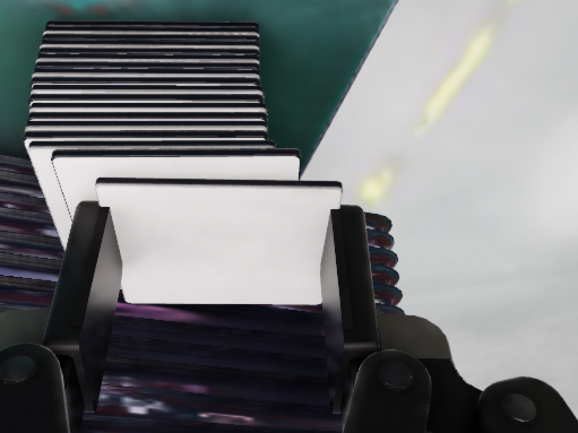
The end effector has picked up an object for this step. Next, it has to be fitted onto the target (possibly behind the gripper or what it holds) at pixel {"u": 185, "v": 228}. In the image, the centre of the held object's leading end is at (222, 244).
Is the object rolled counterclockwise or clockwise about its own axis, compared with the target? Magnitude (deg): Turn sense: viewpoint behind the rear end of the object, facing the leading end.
1 deg clockwise
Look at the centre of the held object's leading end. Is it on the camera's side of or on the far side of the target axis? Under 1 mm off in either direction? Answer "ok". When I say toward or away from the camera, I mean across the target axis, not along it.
far side
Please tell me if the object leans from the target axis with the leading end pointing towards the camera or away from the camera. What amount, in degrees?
2 deg towards
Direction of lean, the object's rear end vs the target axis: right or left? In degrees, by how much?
1 deg left
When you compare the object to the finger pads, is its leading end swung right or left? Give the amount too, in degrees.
0 deg
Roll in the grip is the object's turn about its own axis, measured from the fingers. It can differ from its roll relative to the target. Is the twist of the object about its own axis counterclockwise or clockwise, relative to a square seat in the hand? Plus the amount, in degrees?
1 deg counterclockwise
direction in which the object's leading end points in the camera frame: [-0.02, -0.82, 0.58]
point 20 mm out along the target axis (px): (180, 308)
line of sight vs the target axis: 53 deg
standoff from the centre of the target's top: 1.5 mm
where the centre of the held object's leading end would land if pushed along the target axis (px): (222, 238)
